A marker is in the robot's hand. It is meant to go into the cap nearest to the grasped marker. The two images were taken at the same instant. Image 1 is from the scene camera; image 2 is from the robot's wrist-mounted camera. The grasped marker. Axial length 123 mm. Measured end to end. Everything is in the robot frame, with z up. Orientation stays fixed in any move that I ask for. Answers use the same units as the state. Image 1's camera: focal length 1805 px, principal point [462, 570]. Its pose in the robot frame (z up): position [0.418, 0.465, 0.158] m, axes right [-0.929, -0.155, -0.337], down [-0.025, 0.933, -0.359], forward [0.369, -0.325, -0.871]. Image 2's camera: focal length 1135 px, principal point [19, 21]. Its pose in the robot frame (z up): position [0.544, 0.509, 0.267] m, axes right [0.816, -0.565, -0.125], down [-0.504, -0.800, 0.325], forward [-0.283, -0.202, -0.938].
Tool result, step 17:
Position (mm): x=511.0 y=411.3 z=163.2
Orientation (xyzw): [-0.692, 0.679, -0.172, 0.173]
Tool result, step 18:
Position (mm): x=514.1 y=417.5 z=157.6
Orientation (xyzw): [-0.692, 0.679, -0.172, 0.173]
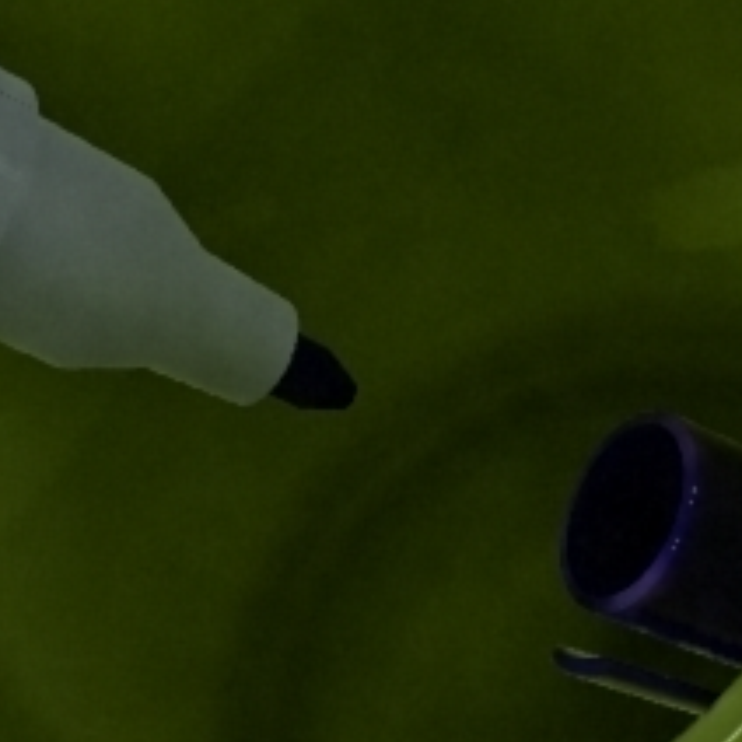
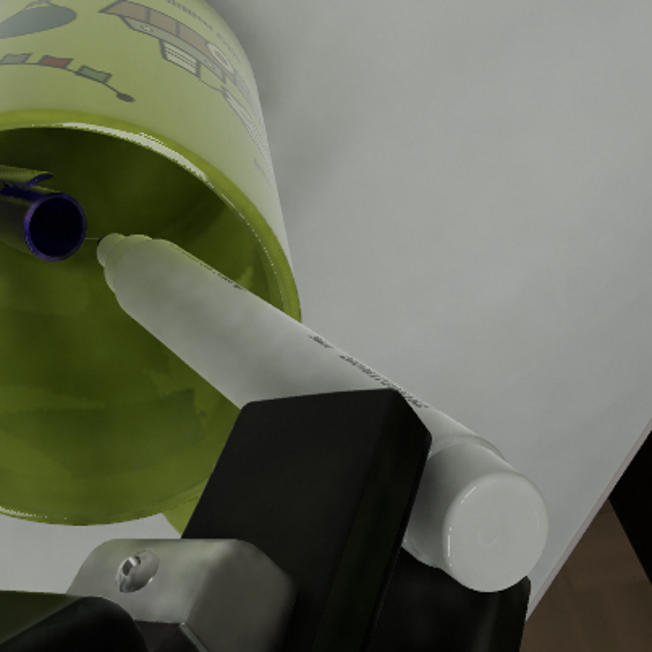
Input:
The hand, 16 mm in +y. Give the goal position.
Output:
x=514.1 y=433.5 z=157.6
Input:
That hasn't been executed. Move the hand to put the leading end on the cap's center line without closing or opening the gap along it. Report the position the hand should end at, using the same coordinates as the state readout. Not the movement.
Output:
x=514.2 y=417.4 z=157.5
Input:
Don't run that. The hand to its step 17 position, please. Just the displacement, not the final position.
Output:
x=-3.1 y=-6.2 z=5.6
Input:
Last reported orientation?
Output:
[-0.692, 0.679, -0.172, 0.173]
